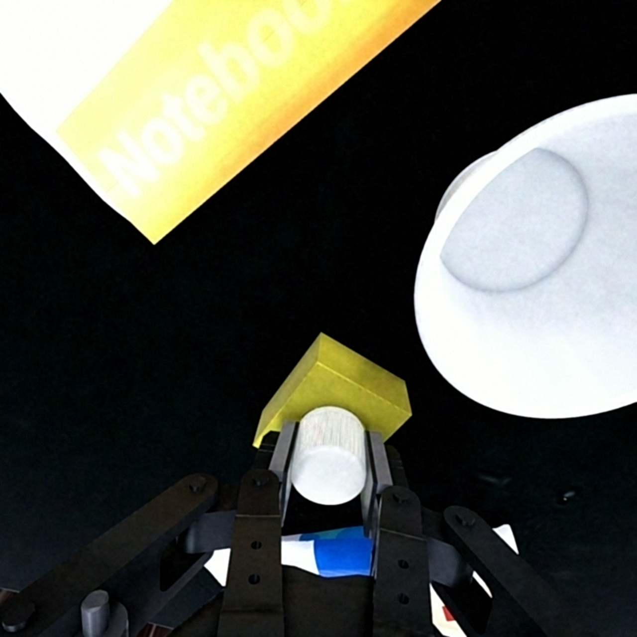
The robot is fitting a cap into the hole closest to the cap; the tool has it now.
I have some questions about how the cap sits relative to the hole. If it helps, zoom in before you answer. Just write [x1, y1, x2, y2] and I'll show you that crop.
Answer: [230, 330, 390, 490]
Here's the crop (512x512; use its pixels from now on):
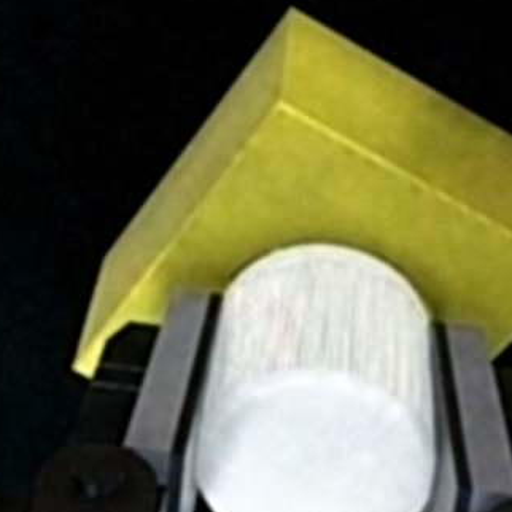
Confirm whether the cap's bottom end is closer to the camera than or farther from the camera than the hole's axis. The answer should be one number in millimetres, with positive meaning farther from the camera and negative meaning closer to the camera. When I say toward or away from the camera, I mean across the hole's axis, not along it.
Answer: -2.1
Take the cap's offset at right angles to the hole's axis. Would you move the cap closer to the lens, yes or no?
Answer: No
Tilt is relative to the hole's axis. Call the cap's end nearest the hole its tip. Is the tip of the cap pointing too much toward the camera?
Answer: No
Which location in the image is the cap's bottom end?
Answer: (322, 333)
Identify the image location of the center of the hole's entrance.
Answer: (322, 330)
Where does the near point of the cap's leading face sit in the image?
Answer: (327, 243)
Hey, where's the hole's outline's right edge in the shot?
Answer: (434, 338)
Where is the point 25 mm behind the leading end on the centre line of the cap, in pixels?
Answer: (313, 470)
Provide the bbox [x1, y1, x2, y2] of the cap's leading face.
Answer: [217, 243, 428, 417]
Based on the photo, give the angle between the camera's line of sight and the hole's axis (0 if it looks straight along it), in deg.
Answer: 44.2°
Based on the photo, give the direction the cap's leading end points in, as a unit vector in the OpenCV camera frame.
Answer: [0.07, -0.37, 0.92]
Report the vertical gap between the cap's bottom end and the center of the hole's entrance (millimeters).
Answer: 2.5 mm
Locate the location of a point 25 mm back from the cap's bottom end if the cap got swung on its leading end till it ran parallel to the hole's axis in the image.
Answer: (314, 485)
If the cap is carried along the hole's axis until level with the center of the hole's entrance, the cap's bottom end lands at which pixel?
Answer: (322, 319)
